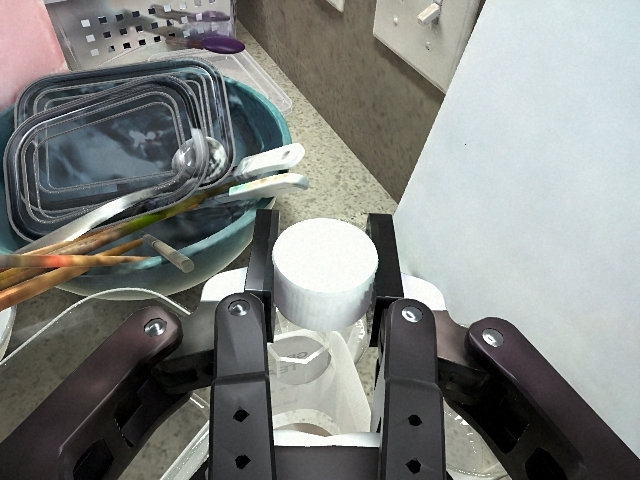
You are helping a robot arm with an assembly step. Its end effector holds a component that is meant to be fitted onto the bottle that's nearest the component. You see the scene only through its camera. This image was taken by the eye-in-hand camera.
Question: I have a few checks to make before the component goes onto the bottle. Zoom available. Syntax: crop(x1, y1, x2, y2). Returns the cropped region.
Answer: crop(180, 200, 390, 410)
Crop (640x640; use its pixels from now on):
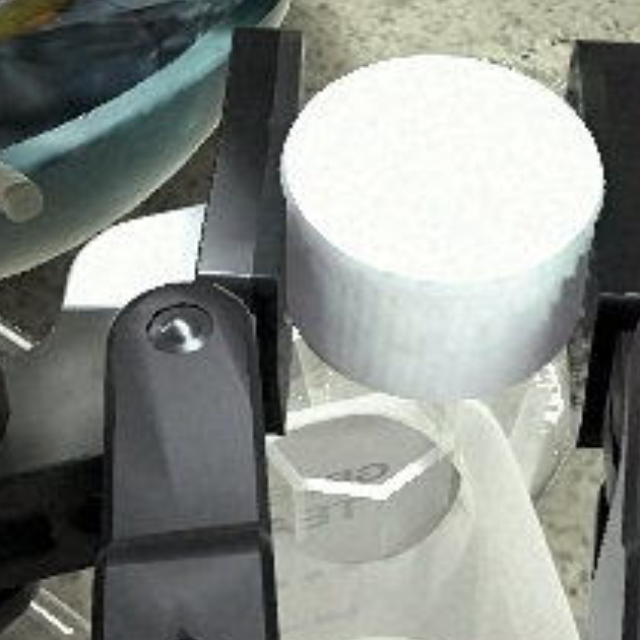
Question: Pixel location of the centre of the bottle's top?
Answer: (354, 398)
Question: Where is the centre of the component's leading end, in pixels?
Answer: (432, 277)
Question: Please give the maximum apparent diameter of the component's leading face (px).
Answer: 303
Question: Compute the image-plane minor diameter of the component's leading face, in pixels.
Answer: 232
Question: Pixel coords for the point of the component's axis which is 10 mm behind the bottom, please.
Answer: (439, 209)
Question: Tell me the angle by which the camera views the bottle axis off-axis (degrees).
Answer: 31
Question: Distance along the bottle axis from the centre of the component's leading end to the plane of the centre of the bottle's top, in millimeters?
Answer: 23 mm
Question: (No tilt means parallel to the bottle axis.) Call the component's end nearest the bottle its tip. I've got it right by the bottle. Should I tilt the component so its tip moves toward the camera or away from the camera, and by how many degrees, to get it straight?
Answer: Tip away from the camera, 5°
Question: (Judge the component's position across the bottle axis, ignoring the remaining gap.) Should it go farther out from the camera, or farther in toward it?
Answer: Farther in toward the camera, 1 mm.
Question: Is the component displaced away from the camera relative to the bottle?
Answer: Yes
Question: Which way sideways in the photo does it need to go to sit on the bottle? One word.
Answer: left
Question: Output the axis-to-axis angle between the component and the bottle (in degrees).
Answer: 5
